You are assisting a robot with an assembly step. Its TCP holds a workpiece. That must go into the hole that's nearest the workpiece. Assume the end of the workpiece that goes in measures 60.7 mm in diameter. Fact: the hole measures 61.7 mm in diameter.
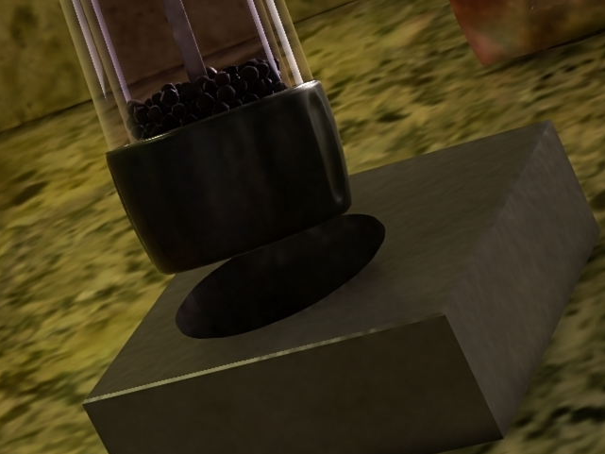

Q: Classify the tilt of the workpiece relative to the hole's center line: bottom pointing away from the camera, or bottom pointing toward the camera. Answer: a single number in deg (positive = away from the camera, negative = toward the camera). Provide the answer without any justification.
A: -16

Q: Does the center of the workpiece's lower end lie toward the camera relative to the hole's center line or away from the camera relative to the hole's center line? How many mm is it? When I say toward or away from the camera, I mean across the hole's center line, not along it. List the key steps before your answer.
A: Bottom at (256, 243), hole at (279, 274)
Gap along the axis ≈ 12.0 mm
Pushed straight in, it lands at (275, 281)
Its miss has a component of 4.1 px toward the camera
Scale that way ≈ 1.3 px/mm
Offset = 4.1 / 1.3 = 3.2 mm
=> Toward, 3.2 mm

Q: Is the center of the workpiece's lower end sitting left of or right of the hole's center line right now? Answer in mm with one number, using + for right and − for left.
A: -1.7

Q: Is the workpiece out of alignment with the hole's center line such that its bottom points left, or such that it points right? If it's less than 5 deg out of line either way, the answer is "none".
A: Left
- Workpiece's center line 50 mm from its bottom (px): (193, 64)
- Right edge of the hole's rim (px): (383, 223)
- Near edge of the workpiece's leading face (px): (263, 248)
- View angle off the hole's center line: 70 deg
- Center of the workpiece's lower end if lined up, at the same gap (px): (260, 236)
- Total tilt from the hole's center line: 17 deg
